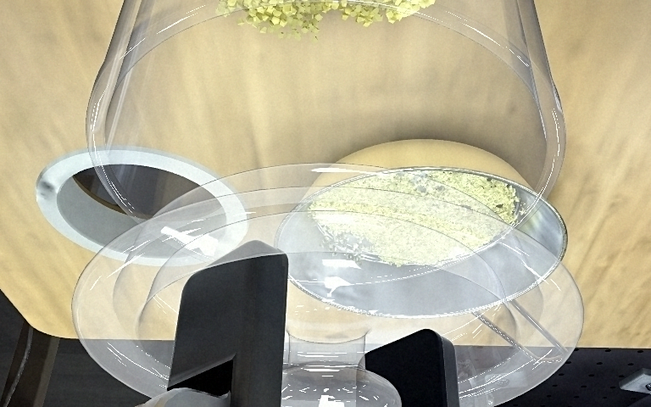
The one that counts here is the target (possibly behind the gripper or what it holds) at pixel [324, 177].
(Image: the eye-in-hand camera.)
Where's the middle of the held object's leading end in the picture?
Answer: [327, 277]
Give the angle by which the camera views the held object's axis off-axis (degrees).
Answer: 60.2
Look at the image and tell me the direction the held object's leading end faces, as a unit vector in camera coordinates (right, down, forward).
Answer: [0.01, -0.81, 0.58]
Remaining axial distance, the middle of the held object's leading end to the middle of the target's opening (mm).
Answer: 12 mm
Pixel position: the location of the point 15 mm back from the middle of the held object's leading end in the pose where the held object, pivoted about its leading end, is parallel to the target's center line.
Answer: [325, 349]
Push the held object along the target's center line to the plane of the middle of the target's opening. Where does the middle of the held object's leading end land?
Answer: [329, 228]
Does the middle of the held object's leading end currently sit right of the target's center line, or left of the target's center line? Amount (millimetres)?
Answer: 1 mm right
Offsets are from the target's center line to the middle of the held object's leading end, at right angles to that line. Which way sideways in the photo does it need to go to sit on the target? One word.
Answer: left
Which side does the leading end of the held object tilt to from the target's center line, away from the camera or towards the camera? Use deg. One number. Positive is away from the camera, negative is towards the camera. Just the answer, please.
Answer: 0.9
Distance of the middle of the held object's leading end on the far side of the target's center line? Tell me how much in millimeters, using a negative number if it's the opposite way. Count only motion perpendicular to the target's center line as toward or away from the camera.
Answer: 17
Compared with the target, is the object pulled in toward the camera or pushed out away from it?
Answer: Pushed out
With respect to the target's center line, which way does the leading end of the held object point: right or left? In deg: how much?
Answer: 0.9 degrees left
